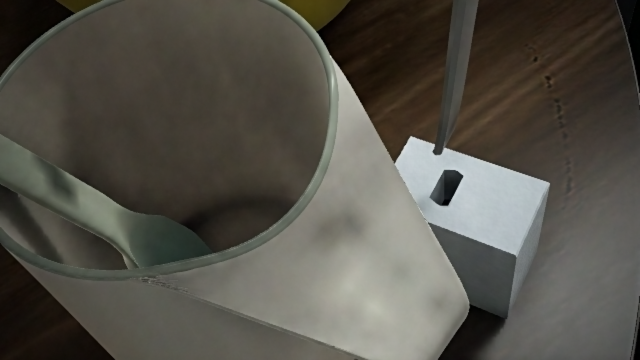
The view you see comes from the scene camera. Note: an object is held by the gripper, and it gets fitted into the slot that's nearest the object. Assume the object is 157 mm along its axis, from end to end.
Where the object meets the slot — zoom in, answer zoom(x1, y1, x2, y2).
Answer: zoom(330, 30, 560, 260)
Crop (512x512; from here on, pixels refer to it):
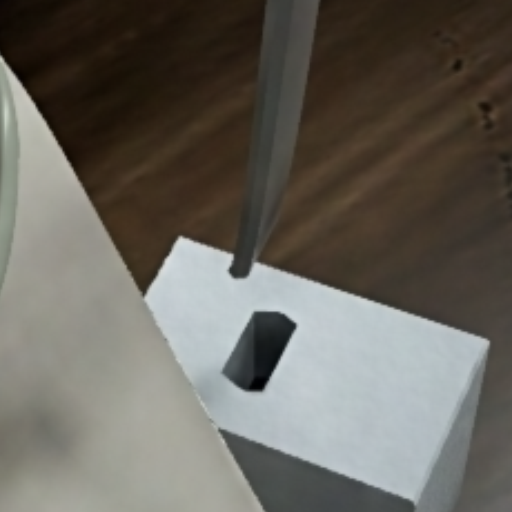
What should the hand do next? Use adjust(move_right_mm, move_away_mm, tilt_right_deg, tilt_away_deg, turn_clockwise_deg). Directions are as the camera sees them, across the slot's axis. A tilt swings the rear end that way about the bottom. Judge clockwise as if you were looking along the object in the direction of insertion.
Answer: adjust(0.8, -3.2, -5, 4, 0)
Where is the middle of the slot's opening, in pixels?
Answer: [258, 349]
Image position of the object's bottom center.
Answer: [251, 250]
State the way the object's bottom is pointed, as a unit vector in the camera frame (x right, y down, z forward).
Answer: [0.06, 0.51, 0.86]
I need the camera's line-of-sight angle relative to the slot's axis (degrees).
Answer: 33.9 degrees
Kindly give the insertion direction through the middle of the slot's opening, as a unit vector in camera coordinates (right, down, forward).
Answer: [0.14, 0.57, 0.81]
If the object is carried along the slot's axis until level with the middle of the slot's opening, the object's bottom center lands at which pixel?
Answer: [252, 329]
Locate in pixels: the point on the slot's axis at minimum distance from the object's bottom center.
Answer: [258, 271]
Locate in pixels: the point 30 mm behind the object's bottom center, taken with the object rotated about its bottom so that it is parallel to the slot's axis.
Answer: [250, 77]
